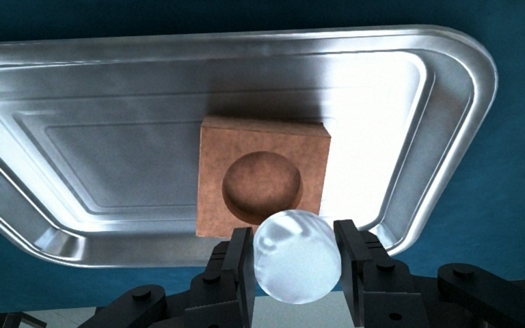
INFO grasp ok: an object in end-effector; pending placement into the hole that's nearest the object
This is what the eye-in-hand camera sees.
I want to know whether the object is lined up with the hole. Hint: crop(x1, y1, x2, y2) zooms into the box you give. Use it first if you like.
crop(160, 70, 390, 300)
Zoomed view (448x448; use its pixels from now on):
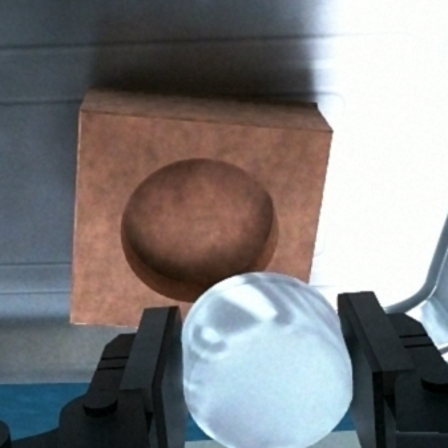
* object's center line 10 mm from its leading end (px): [264, 370]
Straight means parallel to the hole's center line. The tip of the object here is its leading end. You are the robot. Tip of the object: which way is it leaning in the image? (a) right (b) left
a
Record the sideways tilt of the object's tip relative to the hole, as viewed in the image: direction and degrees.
Right, 4°
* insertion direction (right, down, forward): [-0.04, -0.34, 0.94]
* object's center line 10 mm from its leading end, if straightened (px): [267, 368]
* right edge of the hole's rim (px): [278, 220]
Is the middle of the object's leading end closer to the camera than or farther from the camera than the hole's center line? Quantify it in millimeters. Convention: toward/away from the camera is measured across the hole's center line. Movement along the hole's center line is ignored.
12.0 mm farther
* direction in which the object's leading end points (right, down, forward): [0.02, -0.38, 0.92]
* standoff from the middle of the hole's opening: 29.9 mm
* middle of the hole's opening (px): [199, 233]
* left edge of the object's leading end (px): [182, 349]
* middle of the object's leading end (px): [261, 340]
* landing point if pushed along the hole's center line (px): [247, 273]
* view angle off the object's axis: 34 degrees
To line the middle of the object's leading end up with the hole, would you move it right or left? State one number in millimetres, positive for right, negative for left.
-9.5
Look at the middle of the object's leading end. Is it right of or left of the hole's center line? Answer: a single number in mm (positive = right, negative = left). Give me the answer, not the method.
9.5
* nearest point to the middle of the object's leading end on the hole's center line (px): [205, 295]
